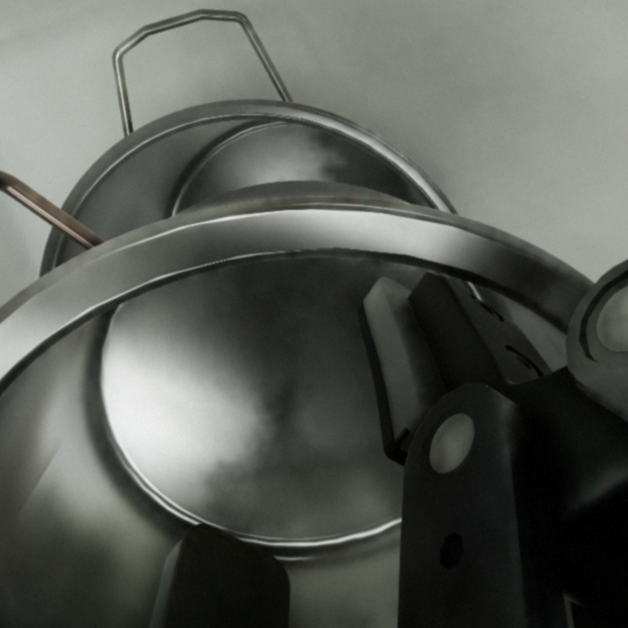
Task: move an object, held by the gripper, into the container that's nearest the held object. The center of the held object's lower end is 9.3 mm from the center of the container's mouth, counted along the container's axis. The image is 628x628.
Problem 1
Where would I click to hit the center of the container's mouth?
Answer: (258, 333)
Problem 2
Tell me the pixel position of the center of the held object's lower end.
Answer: (302, 387)
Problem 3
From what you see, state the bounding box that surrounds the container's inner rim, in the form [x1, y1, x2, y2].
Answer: [53, 118, 473, 517]
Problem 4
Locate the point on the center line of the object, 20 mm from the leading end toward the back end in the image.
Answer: (306, 456)
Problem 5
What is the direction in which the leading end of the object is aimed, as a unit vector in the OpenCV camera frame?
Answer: [-0.07, -0.33, 0.94]
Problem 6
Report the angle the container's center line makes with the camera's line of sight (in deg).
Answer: 25
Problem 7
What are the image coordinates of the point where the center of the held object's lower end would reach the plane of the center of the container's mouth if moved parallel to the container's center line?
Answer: (307, 367)
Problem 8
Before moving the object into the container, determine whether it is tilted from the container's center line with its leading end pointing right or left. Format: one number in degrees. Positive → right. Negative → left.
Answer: -10
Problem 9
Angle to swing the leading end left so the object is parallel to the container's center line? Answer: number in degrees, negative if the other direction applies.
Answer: -10
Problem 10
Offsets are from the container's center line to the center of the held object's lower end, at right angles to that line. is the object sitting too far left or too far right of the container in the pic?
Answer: too far right
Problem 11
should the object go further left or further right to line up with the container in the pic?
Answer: further left
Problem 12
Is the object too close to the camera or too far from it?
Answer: Too far
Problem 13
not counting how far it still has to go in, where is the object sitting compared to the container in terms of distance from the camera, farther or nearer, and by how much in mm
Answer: farther, 3.3 mm
